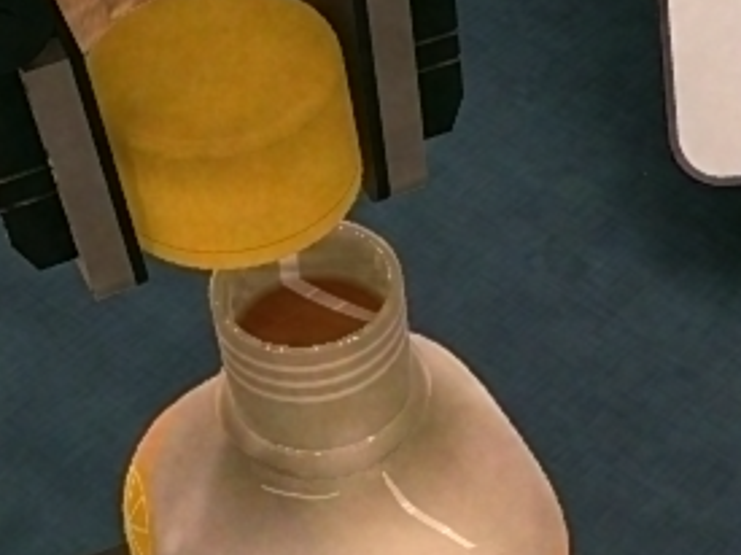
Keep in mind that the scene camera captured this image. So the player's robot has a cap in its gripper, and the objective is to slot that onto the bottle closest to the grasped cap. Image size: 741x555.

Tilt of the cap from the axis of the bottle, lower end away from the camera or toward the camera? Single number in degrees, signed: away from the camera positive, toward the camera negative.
-1
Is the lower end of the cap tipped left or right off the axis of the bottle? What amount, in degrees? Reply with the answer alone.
2° right
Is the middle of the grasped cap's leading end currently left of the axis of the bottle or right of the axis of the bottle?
left
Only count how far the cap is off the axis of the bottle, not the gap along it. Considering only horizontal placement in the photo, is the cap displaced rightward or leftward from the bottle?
It's displaced leftward.
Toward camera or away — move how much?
5.8 mm away from the camera.
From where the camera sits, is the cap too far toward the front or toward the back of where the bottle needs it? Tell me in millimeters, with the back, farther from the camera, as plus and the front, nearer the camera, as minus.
-5.8 mm
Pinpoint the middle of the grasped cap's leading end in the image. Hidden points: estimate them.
(237, 181)
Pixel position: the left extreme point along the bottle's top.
(208, 298)
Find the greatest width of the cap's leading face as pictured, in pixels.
254
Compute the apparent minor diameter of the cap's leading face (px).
170
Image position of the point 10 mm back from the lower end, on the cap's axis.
(223, 118)
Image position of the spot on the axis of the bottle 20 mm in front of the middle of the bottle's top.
(288, 173)
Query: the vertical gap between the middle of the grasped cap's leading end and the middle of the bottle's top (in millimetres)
25.2
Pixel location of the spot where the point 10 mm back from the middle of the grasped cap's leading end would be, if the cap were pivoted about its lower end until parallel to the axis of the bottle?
(225, 119)
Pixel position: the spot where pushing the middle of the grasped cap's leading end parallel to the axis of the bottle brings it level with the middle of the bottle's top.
(262, 322)
